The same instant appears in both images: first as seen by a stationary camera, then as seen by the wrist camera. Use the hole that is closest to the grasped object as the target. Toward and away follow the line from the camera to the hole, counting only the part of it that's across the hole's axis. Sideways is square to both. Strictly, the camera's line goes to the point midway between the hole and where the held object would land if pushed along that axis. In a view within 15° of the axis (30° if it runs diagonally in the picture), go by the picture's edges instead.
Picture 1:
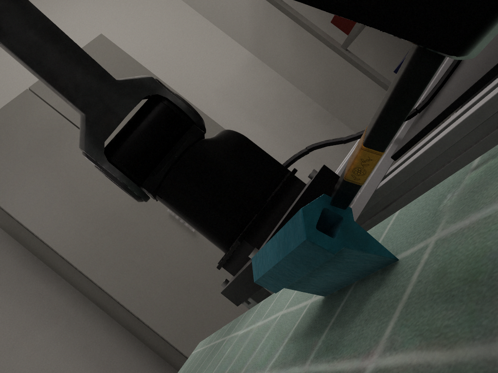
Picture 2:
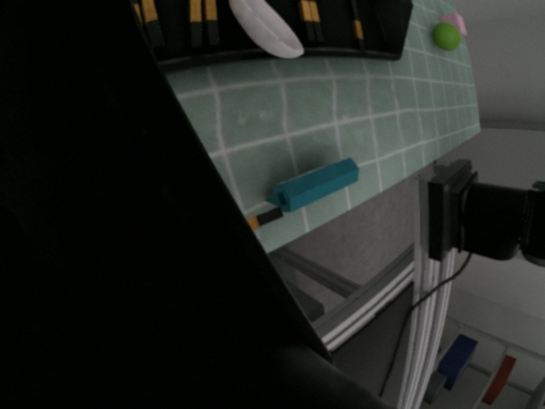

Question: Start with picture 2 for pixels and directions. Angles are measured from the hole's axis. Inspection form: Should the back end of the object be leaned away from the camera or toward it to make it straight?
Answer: The back end should be leaned 11° away from the camera.
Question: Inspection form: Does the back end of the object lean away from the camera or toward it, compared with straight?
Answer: The back end leans 11° toward the camera.
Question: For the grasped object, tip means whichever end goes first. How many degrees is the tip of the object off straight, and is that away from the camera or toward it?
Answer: 11°, away from the camera
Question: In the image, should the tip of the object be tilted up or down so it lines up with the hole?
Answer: up
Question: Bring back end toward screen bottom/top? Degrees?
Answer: Toward screen bottom, 2°
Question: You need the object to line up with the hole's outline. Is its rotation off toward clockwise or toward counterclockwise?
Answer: It's off toward counterclockwise.
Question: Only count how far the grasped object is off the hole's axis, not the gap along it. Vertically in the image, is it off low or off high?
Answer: Low
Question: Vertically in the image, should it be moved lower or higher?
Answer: Higher
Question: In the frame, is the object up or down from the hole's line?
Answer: It's down from the line in the frame.
